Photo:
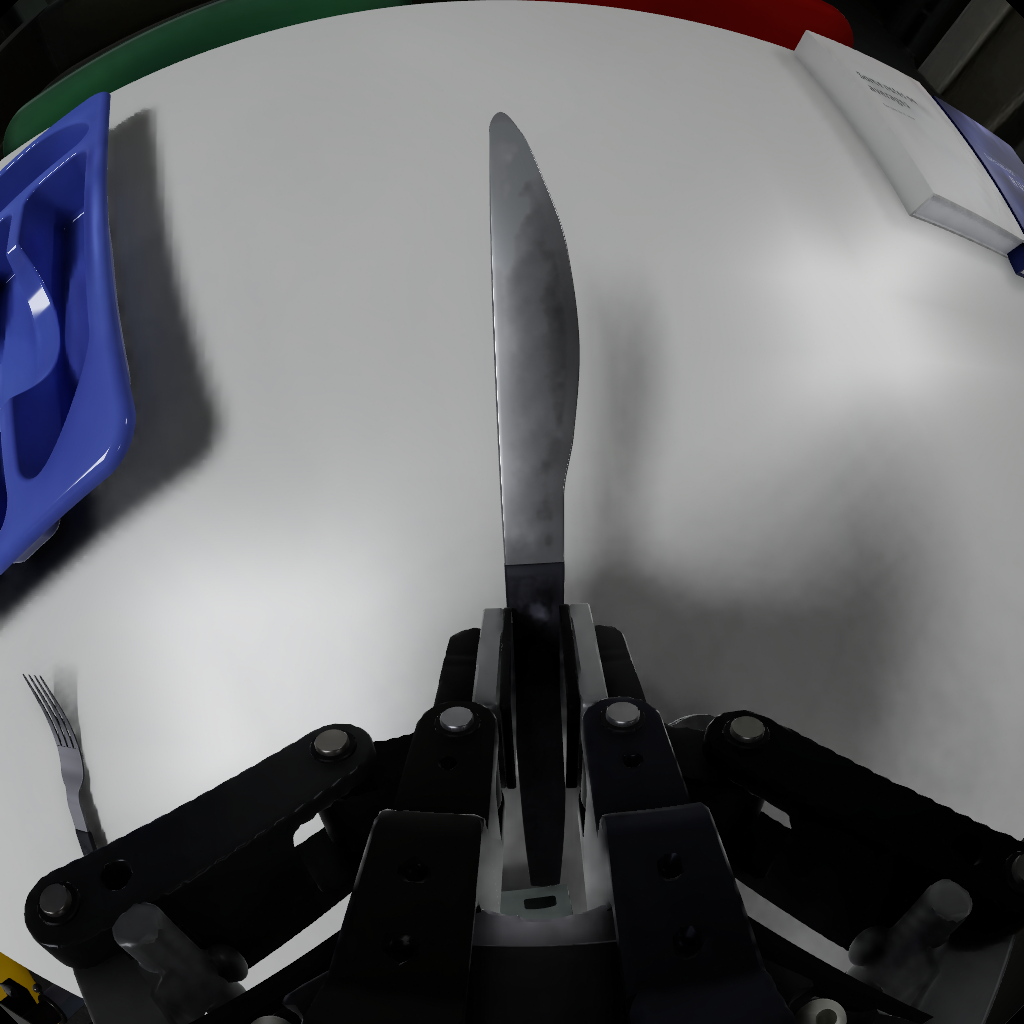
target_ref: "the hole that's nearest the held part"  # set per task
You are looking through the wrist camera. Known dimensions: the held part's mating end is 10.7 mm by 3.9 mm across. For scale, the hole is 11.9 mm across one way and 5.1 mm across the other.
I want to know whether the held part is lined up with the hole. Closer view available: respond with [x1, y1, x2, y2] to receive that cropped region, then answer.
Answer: [480, 800, 640, 960]
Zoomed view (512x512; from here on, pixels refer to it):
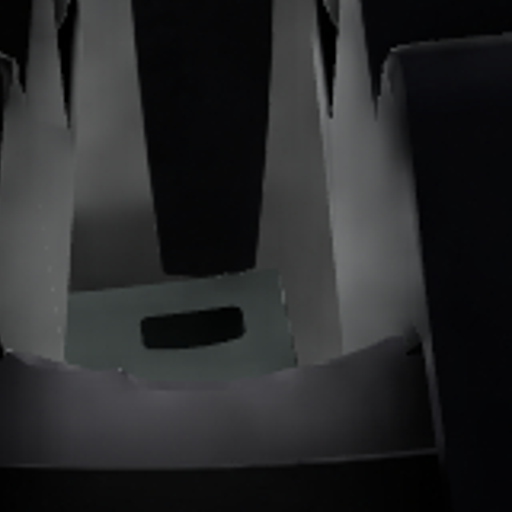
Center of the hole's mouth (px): [193, 329]
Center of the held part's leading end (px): [208, 268]
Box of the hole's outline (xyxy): [139, 306, 245, 349]
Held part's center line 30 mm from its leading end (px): [205, 89]
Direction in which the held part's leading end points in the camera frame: [0.05, 0.98, 0.18]
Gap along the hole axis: 26 mm
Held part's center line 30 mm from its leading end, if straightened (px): [204, 129]
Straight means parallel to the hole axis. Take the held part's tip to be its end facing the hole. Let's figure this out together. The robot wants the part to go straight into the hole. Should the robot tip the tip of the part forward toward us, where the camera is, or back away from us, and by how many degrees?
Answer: Back away from us, 9 degrees.
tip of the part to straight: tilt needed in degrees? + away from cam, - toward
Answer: +9°
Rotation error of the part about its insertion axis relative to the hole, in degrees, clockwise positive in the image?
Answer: +5
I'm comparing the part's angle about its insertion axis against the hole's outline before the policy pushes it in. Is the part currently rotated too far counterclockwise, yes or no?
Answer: No.
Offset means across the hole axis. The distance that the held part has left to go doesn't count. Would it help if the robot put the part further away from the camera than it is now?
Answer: Yes
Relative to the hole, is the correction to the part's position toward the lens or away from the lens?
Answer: Away from the lens
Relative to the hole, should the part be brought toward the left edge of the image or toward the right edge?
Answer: It should be brought toward the left edge.
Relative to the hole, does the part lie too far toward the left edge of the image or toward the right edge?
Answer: It lies too far toward the right edge.
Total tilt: 9°
